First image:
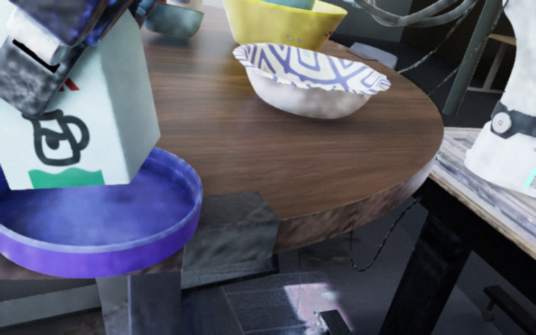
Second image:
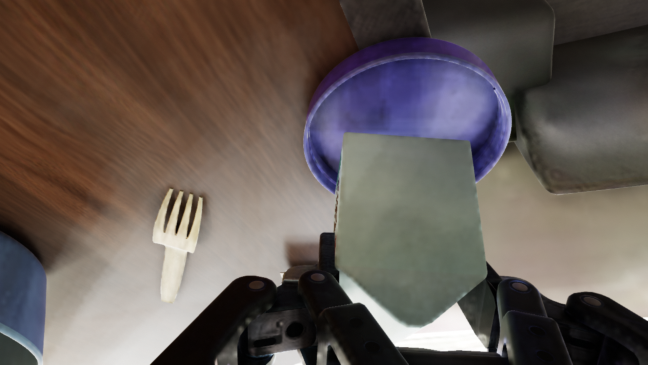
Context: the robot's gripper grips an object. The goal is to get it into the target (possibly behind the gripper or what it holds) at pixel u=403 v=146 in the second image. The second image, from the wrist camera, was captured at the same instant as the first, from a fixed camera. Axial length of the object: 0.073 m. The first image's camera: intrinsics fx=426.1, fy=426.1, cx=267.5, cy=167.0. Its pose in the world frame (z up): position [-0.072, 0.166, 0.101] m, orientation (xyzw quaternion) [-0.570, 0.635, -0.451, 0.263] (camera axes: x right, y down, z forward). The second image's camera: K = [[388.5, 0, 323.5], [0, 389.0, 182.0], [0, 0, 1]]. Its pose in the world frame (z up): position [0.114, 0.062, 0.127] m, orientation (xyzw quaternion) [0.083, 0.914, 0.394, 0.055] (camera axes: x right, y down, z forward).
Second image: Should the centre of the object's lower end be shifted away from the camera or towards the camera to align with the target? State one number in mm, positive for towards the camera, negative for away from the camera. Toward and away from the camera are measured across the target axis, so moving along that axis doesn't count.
3
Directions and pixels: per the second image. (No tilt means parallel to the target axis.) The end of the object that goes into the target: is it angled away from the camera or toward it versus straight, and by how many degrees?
Toward the camera, 14°
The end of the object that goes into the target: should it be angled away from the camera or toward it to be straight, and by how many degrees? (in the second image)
Away from the camera, 14°
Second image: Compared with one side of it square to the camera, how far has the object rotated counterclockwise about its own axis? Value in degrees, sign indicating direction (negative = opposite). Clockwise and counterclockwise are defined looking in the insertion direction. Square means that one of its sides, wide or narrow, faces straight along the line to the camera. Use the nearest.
-12
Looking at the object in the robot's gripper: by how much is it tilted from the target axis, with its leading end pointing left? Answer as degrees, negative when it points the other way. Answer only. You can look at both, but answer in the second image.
-5
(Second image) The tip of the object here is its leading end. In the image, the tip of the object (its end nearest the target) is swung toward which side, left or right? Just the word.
right
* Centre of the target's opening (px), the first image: [100, 184]
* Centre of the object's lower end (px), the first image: [93, 161]
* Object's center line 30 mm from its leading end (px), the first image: [75, 97]
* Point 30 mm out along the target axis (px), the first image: [100, 124]
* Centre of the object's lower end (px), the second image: [394, 167]
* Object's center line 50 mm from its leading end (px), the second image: [397, 276]
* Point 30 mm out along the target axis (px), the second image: [411, 195]
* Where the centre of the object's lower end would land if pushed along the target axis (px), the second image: [392, 153]
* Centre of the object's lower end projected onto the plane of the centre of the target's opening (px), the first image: [94, 178]
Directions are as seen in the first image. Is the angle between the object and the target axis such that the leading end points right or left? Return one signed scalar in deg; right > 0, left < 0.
13
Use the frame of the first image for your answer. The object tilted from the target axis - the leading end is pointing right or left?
Right
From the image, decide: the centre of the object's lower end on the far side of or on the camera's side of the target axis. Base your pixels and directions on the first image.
Far side
